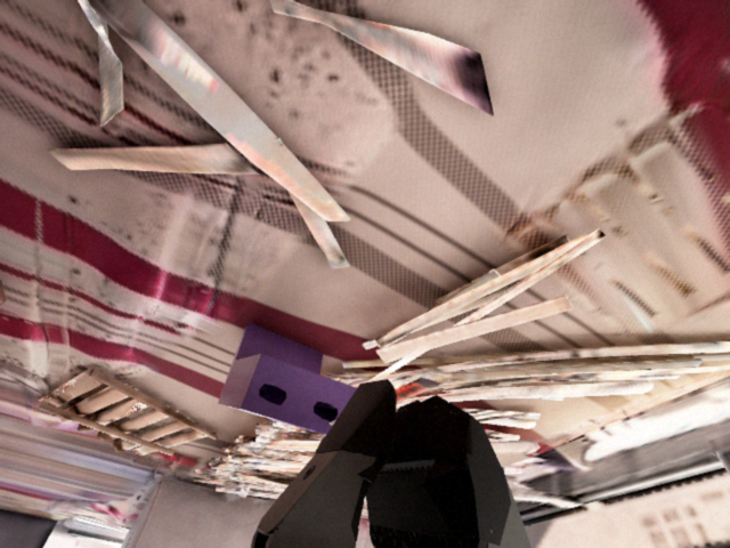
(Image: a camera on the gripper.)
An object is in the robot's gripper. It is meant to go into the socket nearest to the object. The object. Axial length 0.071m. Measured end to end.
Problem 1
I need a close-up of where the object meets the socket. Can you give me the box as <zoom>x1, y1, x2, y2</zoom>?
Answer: <zoom>240, 360, 360, 480</zoom>
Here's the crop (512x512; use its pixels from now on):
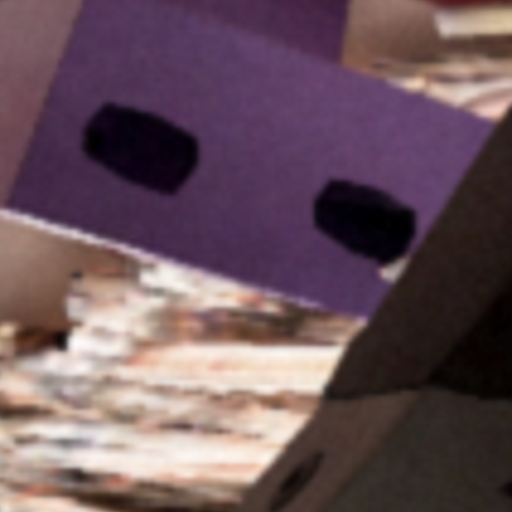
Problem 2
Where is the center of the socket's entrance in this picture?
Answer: (365, 220)
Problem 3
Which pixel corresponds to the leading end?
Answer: (410, 281)
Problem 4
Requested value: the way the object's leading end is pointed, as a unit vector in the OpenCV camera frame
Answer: [-0.42, 0.48, 0.77]
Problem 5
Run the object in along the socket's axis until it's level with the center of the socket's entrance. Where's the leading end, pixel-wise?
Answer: (406, 280)
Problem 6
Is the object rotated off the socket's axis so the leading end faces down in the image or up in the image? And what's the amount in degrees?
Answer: Can't tell exactly from this view: somewhere between 2° up and 39° down. I'd look again from closer, or from another side.
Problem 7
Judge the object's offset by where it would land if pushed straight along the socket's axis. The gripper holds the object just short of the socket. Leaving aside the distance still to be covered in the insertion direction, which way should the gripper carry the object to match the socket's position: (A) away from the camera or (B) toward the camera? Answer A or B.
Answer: B
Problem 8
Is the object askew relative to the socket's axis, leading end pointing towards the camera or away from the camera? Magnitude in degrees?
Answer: Hard to tell from this view: probably between 23° towards and 18° away. I'd look again from closer, or from another side.
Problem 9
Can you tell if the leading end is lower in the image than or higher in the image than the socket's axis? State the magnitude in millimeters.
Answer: 5 mm lower
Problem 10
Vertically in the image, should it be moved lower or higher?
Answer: Higher
